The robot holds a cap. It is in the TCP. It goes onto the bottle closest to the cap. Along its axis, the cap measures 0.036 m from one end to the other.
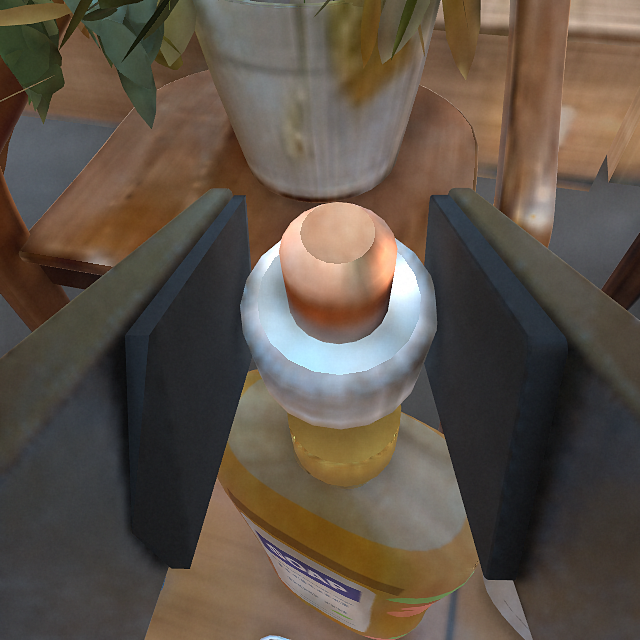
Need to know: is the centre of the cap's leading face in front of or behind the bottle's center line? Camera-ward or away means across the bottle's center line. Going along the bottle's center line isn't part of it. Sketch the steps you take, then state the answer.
Bottom at (339, 346), bottle at (343, 407)
Gap along the axis ≈ 22.5 mm
Pushed straight on, it lands at (341, 400)
Its miss has a component of 7.1 px away from the viewer
Scale that way ≈ 4.14 px/mm
Offset = 7.1 / 4.14 = 1.7 mm
So: Behind
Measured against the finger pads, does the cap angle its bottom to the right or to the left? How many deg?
1 degree right
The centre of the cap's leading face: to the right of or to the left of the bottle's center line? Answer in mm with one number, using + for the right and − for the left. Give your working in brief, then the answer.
Bottom at (339, 346), bottle at (343, 407)
Gap along the axis ≈ 22.5 mm
Pushed straight on, it lands at (341, 400)
Its miss has a component of 2.4 px to the left
Scale that way ≈ 4.55 px/mm
Offset = 2.4 / 4.55 = 0.5 mm
So: -0.5
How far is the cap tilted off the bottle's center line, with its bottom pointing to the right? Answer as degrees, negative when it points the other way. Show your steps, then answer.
Bottom at (339, 346)
30 mm back along its center line: (338, 258)
If it were straight, that would be at (335, 232)
The difference has a component of 1.9 px to the right
At about 7.32 px/mm, that's 1.9 / 7.32 = 0.3 mm
Its upper end leans asin(0.3 / 30) = 1° that way, so its bottom points to the left
So: -1
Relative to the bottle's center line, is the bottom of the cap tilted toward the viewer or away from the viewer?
Away
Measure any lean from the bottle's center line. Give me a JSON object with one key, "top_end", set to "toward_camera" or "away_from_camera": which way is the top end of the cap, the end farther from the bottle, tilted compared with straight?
{"top_end": "toward_camera"}
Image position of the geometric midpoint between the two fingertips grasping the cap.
(338, 272)
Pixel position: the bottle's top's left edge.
(286, 409)
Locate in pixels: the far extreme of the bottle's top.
(342, 358)
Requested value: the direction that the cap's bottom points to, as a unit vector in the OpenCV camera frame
[0.04, 0.44, 0.90]
